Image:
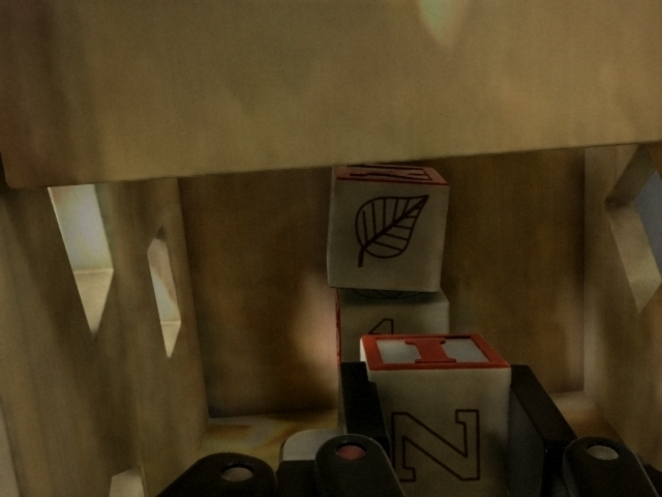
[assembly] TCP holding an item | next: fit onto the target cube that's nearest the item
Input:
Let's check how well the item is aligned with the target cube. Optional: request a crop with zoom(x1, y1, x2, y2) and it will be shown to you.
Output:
zoom(220, 197, 520, 497)
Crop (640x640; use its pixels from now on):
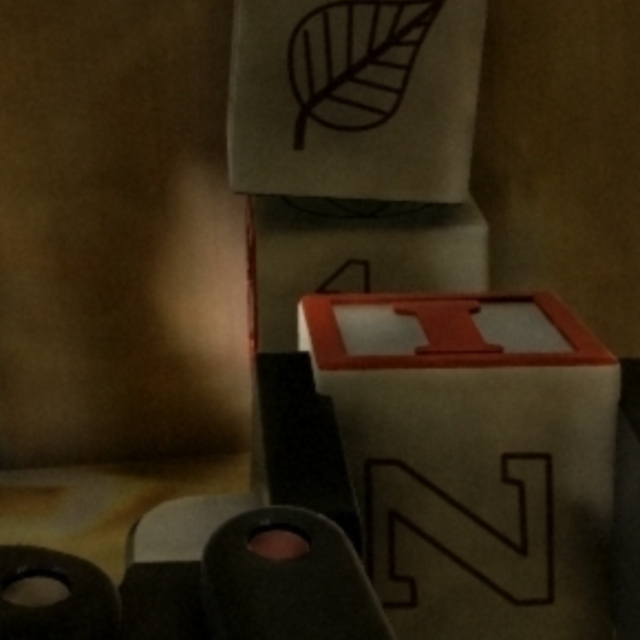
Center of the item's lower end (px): (426, 421)
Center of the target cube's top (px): (372, 339)
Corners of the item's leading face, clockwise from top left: (298, 292), (556, 288), (552, 548), (299, 553)
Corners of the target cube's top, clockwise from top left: (250, 232), (492, 225), (489, 443), (255, 450)
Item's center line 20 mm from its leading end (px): (454, 482)
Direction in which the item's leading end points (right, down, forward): [-0.03, -0.13, 0.99]
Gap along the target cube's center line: 23.2 mm
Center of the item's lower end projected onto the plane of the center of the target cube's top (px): (403, 343)

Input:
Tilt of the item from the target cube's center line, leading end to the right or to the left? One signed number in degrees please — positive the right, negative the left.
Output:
-2

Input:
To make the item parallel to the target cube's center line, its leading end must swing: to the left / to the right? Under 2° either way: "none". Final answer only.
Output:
Right

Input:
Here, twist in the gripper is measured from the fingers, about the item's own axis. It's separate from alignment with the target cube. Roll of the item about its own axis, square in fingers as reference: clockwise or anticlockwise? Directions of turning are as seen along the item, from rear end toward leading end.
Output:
Anticlockwise

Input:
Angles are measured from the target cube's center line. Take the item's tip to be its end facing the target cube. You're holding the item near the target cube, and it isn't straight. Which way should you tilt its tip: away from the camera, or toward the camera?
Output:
toward

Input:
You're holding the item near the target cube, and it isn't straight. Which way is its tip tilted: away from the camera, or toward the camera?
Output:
away

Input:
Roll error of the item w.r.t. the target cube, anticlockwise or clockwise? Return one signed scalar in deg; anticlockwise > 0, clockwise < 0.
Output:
-1

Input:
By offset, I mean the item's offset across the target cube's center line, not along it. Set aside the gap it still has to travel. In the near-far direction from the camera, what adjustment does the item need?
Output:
Move it nearer the camera.

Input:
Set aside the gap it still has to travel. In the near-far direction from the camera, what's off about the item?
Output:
It's too far from the camera.
